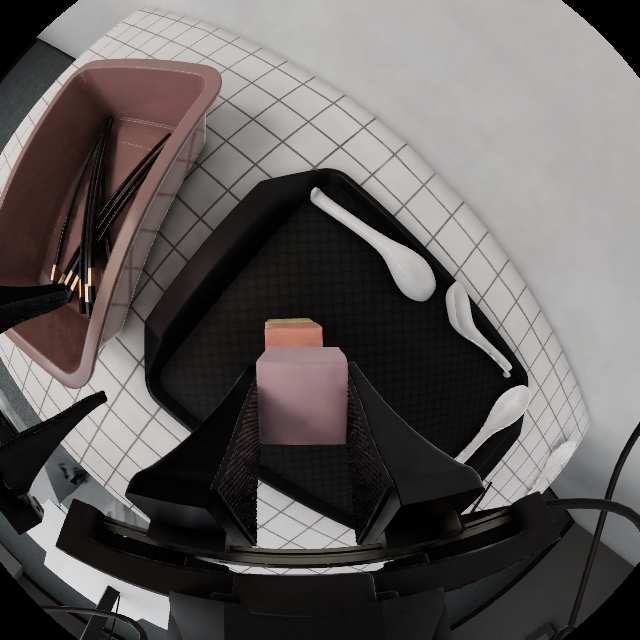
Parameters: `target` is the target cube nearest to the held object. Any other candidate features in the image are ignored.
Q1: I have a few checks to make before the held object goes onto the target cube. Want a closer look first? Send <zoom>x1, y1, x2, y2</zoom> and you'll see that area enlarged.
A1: <zoom>210, 310, 360, 460</zoom>
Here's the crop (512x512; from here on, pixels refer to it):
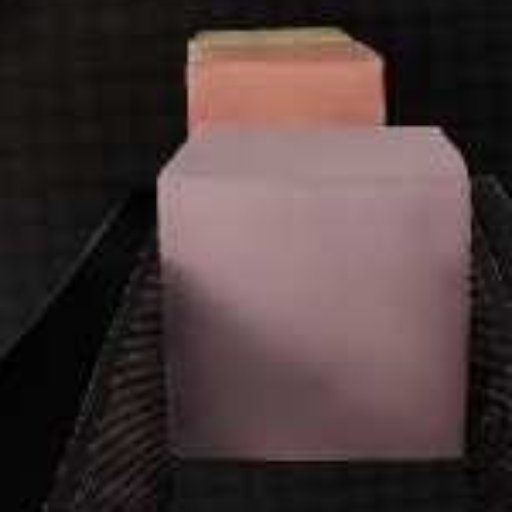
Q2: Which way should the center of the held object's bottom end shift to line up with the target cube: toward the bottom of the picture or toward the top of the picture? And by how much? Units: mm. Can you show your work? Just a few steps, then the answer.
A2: Leading end at [318, 241], target cube at [288, 158]
Gap along the axis ≈ 32.3 mm
Pushed straight on, it lands at [308, 188]
Its miss has a component of 30.2 px toward the bottom of the picture
Scale that way ≈ 5.55 px/mm
Offset = 30.2 / 5.55 = 5.4 mm
=> up, 5.4 mm
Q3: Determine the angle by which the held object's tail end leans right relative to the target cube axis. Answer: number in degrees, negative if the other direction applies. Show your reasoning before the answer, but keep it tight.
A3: Leading end at [318, 241]
30 mm back along its center line: [316, 316]
If it were straight, that would be at [333, 318]
The difference has a component of 16.7 px left
At about 8.93 px/mm, that's 16.7 / 8.93 = 1.9 mm
Its tail end leans asin(1.9 / 30) = 4° that way, so its leading end points right
=> -4
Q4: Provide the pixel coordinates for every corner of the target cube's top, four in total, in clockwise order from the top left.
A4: [185, 62], [384, 56], [388, 248], [195, 256]
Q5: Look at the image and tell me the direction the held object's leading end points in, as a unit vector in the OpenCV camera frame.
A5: [-0.05, -0.07, 1.00]
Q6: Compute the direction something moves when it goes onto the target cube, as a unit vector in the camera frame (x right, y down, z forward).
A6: [-0.11, -0.08, 0.99]
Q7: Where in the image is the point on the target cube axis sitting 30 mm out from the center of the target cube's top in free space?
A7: [293, 201]
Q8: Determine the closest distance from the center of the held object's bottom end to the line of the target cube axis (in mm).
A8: 6.4 mm
